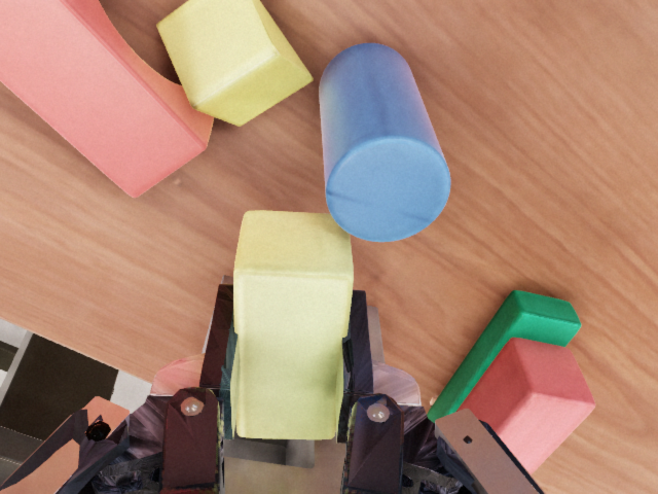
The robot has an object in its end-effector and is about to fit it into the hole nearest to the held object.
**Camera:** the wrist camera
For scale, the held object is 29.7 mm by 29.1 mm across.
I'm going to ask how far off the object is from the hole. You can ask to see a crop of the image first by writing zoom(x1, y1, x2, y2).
zoom(110, 154, 450, 494)
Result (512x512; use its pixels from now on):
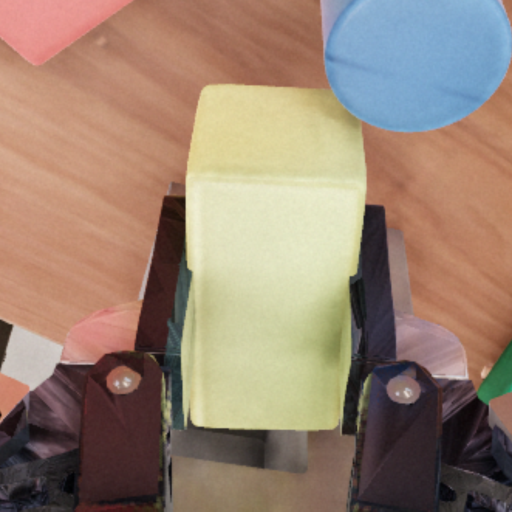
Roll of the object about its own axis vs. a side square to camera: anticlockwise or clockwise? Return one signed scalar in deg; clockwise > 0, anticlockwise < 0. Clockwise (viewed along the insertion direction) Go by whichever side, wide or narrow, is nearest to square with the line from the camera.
0
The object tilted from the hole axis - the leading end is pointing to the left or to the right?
right
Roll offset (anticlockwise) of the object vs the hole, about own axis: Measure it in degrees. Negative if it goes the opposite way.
-1
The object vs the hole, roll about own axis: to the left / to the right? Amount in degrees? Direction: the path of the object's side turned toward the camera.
1° left
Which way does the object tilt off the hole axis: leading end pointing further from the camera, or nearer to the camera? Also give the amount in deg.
1° nearer
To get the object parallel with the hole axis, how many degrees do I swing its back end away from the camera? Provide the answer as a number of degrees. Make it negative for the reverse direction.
-1
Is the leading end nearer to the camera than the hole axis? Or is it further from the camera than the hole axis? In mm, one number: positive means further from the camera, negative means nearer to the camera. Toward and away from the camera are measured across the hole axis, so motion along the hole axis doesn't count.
1
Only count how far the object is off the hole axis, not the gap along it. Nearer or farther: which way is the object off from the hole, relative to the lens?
Farther
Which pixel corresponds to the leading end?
(267, 373)
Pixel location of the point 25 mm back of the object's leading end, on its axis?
(271, 284)
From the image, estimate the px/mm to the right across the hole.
4.7
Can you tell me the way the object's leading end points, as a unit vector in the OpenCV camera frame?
[-0.07, 0.83, 0.55]
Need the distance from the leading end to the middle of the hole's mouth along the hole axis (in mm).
10
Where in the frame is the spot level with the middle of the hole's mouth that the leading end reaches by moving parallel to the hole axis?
(255, 400)
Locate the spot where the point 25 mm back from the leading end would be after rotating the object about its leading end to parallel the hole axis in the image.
(301, 296)
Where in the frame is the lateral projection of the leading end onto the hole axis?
(251, 372)
